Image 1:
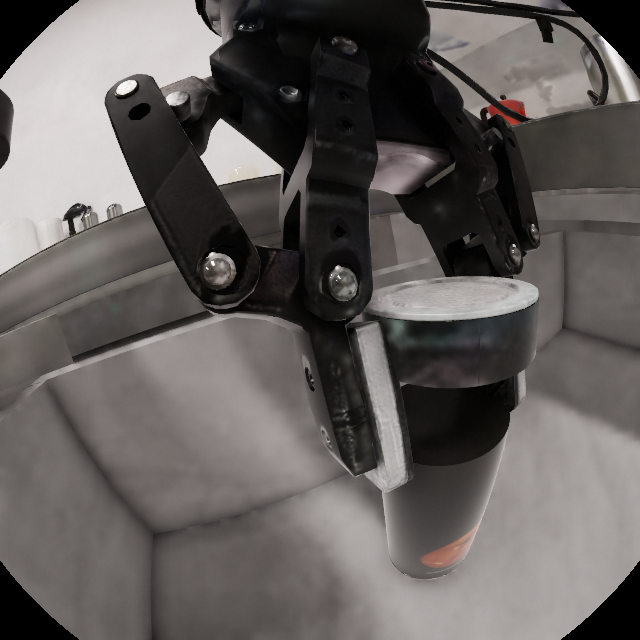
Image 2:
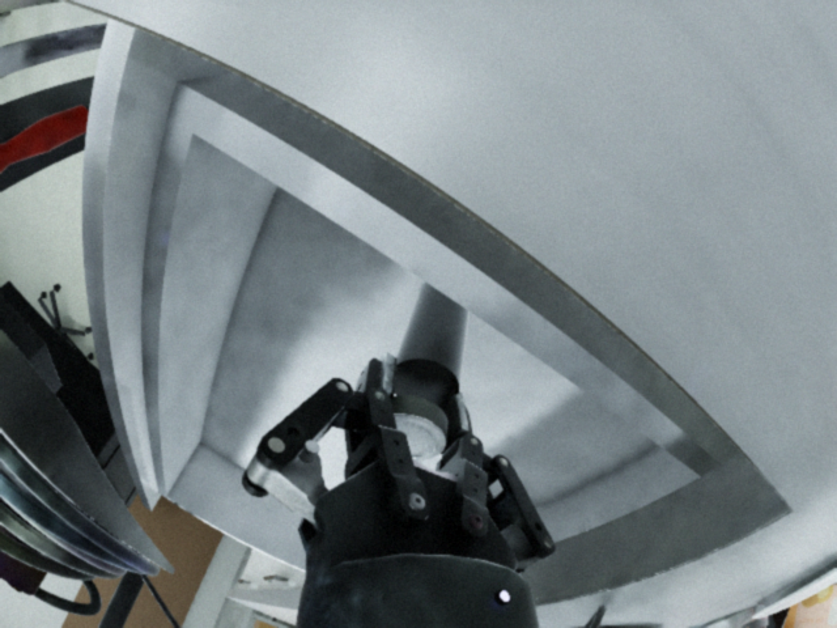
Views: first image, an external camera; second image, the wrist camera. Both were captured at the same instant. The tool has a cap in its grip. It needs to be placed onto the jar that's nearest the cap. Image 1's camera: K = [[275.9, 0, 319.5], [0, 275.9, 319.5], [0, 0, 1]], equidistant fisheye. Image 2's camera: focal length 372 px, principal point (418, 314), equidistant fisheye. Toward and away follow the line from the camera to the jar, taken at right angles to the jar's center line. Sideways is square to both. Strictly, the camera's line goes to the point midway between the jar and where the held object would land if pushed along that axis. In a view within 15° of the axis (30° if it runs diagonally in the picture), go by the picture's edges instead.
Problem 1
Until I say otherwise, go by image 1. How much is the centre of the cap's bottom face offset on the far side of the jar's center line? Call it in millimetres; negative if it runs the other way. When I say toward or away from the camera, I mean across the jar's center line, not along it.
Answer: -4

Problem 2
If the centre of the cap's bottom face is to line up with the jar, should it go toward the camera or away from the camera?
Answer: Away

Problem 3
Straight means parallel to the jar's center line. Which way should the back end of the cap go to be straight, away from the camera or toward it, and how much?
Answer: Toward the camera, 4 degrees.

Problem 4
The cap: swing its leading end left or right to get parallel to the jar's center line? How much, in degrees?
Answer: 1° right

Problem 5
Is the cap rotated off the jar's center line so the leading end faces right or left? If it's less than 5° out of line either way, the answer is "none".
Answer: none
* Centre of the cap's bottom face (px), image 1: (450, 344)
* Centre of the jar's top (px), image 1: (441, 412)
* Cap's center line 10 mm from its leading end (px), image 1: (449, 302)
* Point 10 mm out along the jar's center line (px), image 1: (441, 383)
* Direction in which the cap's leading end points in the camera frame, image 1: [0.17, 0.96, 0.23]
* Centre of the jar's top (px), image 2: (423, 385)
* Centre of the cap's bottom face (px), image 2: (409, 420)
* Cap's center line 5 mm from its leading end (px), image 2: (408, 428)
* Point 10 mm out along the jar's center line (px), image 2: (420, 398)
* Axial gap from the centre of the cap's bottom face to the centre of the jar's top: 23 mm
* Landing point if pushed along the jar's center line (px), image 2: (417, 388)
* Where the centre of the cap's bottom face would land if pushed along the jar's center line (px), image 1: (450, 421)

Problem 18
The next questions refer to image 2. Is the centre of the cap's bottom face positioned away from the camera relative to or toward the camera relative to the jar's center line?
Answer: Away

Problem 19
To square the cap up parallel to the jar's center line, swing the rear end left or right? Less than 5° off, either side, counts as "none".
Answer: none

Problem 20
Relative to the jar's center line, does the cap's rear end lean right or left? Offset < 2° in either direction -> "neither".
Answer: Right
